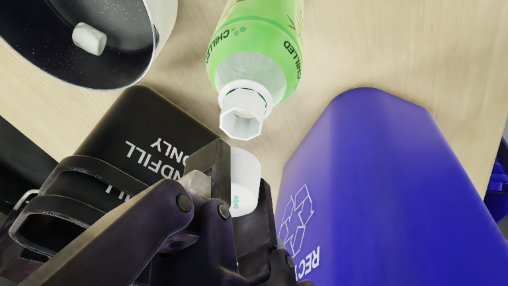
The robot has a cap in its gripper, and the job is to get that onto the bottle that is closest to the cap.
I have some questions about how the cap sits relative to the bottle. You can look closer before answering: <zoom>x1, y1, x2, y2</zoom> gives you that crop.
<zoom>170, 90, 290, 210</zoom>
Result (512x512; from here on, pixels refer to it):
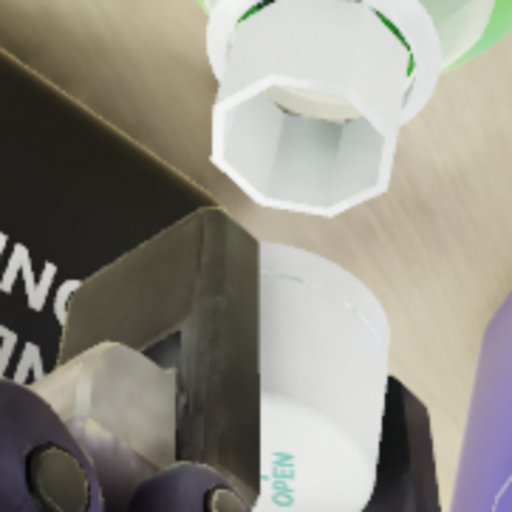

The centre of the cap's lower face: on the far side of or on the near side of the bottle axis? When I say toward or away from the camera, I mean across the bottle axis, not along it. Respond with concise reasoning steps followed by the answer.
Leading end at x=263, y=324, bottle at x=302, y=148
Gap along the axis ≈ 24.9 mm
Pushed straight on, it lands at x=295, y=176
Its miss has a component of 28.6 px to the far side
Scale that way ≈ 5.5 px/mm
Offset = 28.6 / 5.5 = 5.2 mm
Final answer: Far side

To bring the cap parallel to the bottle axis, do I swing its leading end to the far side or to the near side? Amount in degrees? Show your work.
Leading end at x=263, y=324
10 mm back along its center line: x=249, y=394
If it were straight, that would be at x=247, y=394
The difference has a component of 0.7 px to the near side
At about 5.12 px/mm, that's 0.7 / 5.12 = 0.1 mm
Its back end leans asin(0.1 / 10) = 1° that way, so its leading end points to the far side
Final answer: Near side, 1°
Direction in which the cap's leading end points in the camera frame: [0.10, -0.72, 0.69]
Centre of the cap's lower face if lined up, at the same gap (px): x=269, y=297
